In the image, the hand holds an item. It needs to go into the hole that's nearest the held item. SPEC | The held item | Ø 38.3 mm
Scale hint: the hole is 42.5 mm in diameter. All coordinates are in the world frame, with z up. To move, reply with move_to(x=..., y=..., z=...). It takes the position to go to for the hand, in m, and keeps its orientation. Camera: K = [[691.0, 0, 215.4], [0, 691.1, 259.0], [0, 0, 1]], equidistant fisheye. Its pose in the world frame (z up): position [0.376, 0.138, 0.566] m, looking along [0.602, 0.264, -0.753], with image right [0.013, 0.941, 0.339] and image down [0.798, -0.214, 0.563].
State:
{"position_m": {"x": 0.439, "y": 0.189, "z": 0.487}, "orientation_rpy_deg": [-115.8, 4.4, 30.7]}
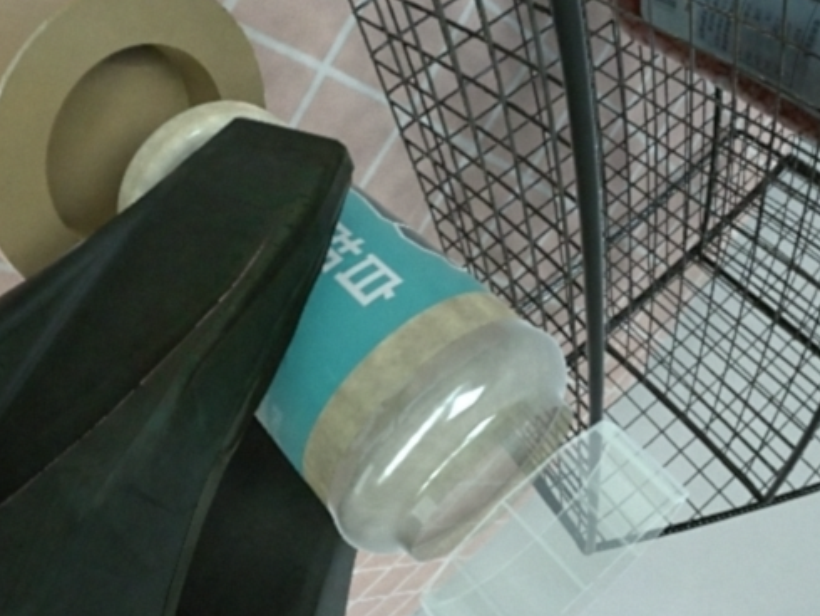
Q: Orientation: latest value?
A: [-115.8, 4.4, 30.7]
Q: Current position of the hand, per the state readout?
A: {"x": 0.439, "y": 0.189, "z": 0.487}
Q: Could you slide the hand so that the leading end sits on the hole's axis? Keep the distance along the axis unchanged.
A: move_to(x=0.432, y=0.183, z=0.488)
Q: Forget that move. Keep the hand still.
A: move_to(x=0.439, y=0.189, z=0.487)
